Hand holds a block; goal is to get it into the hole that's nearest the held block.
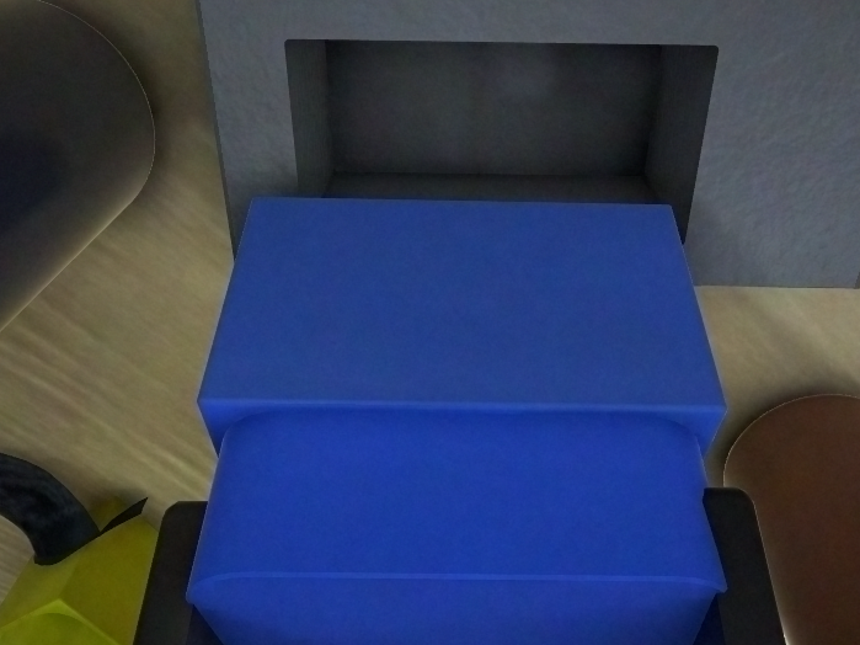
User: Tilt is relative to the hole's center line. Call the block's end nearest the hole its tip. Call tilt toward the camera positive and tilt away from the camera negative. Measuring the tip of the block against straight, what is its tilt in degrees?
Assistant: +18°

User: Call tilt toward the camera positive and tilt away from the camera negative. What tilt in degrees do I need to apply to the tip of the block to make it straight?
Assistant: -18°

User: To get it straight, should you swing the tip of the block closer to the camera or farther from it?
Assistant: farther

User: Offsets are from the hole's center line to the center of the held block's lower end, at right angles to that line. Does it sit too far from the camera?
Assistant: Yes.

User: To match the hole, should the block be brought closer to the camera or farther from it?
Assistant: Closer

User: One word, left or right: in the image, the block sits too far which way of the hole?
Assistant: left
